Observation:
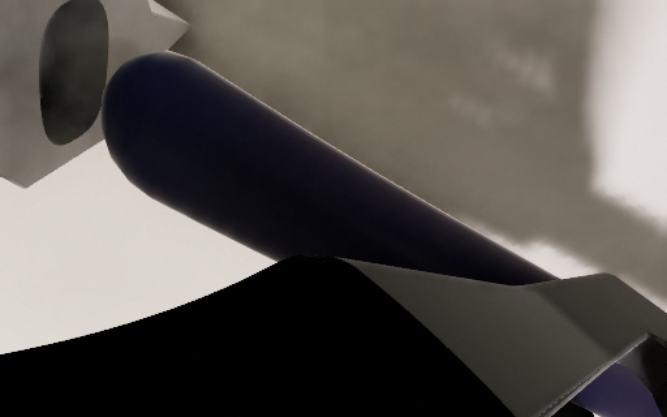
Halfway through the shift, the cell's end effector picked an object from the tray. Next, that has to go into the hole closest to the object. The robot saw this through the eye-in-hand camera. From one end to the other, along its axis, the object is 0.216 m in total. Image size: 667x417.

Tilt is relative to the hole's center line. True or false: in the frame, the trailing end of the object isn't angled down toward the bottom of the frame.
True
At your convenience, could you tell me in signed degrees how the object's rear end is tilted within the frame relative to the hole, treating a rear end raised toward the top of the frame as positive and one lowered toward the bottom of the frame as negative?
+4°
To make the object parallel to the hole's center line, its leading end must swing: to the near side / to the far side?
Near side
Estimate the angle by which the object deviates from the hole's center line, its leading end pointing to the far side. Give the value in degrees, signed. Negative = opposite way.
5
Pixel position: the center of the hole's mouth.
x=76, y=78
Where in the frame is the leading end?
x=115, y=104
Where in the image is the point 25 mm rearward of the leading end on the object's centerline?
x=251, y=177
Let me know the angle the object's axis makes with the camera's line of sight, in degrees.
58
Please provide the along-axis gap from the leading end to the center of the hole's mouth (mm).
7.1
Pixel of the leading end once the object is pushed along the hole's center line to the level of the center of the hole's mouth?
x=76, y=80
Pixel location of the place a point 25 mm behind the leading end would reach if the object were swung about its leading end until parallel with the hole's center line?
x=248, y=187
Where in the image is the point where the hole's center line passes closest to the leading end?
x=115, y=102
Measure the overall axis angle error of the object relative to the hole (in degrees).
6
